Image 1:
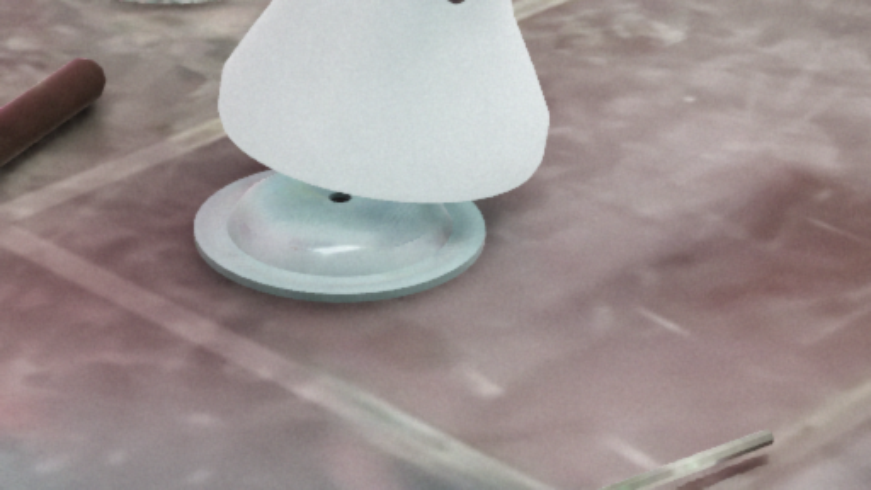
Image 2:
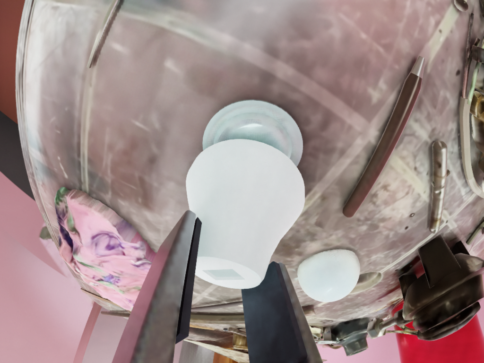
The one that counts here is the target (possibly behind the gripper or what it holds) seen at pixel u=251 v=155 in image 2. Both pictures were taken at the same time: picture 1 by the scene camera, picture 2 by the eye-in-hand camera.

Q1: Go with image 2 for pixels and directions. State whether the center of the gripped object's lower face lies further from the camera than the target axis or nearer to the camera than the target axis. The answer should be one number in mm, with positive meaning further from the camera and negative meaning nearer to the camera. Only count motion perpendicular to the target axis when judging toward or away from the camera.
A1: +16
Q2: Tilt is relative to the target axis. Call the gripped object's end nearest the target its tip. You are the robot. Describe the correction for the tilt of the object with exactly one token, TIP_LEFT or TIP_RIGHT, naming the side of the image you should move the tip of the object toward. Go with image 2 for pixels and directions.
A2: TIP_LEFT
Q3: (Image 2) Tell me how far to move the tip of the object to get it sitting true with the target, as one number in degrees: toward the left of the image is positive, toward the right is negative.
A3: 6.1°
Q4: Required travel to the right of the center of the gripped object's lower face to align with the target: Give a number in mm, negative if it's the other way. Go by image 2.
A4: +1
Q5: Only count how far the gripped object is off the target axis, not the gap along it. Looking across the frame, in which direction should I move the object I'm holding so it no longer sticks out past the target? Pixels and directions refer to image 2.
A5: To the right.
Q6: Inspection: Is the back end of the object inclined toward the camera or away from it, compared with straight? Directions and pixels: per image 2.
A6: The back end is inclined 5.1° away from the camera.
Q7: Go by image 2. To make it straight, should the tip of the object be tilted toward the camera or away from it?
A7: The tip should be tilted 5.1° away from the camera.
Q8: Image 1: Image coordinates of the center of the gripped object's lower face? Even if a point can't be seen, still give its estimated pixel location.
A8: (380, 135)
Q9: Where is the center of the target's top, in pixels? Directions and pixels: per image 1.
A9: (339, 197)
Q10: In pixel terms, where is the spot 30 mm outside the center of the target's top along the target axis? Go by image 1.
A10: (341, 37)
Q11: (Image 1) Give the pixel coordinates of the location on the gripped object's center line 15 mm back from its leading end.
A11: (392, 56)
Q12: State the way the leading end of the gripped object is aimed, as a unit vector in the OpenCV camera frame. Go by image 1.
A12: [-0.15, 0.90, 0.41]
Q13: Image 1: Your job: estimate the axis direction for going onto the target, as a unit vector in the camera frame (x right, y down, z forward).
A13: [-0.02, 0.89, 0.46]
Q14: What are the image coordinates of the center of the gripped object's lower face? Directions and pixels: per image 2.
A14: (246, 187)
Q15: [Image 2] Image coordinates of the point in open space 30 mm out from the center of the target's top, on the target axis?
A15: (248, 197)
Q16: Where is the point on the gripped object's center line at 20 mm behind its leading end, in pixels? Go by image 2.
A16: (238, 219)
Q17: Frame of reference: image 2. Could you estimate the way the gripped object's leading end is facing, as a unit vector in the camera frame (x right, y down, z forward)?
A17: [0.19, -0.66, 0.73]
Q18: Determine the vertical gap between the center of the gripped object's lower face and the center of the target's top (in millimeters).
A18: 5
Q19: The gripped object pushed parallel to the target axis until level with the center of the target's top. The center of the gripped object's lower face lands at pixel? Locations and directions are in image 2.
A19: (246, 181)
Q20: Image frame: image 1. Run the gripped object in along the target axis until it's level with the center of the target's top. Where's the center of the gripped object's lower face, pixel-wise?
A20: (379, 160)
